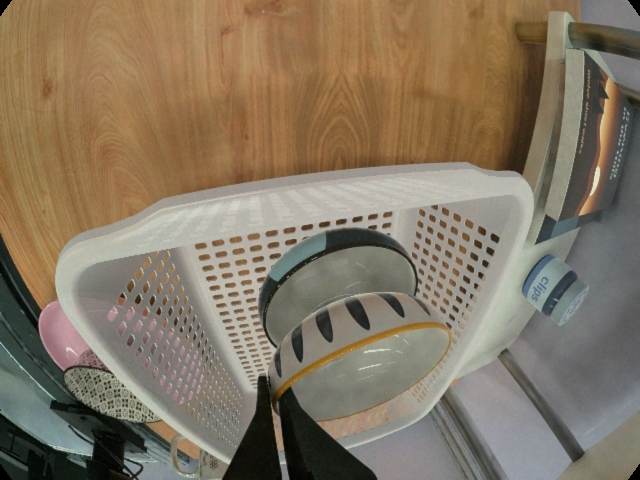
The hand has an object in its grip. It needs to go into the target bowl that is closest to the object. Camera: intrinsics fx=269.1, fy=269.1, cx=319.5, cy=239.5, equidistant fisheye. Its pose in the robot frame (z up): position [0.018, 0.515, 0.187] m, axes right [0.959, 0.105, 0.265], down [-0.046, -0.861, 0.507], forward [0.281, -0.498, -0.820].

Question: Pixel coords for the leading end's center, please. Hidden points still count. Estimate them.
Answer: (339, 319)
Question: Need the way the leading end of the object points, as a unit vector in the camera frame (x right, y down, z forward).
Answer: [-0.28, -0.56, 0.78]
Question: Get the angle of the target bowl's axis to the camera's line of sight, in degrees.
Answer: 51
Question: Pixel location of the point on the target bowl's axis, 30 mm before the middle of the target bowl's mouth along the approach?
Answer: (362, 346)
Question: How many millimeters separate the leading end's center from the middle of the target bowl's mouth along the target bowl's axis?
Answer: 3.2 mm
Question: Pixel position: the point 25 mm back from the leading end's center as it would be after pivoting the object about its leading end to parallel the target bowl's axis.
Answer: (352, 347)
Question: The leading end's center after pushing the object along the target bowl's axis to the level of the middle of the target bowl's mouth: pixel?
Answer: (338, 316)
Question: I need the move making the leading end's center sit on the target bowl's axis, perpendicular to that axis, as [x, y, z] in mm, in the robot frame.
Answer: [5.6, 2.2, 0.0]
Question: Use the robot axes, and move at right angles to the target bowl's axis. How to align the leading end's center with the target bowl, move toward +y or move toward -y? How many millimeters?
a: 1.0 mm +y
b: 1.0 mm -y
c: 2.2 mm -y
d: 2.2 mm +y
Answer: d
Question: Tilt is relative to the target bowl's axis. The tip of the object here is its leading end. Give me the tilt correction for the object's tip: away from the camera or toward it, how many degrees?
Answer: Away from the camera, 4°
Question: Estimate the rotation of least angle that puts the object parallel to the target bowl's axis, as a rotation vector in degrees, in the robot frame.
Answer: [-4, -2, 0]
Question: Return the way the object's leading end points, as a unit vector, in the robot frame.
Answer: [-0.03, 0.07, -1.00]
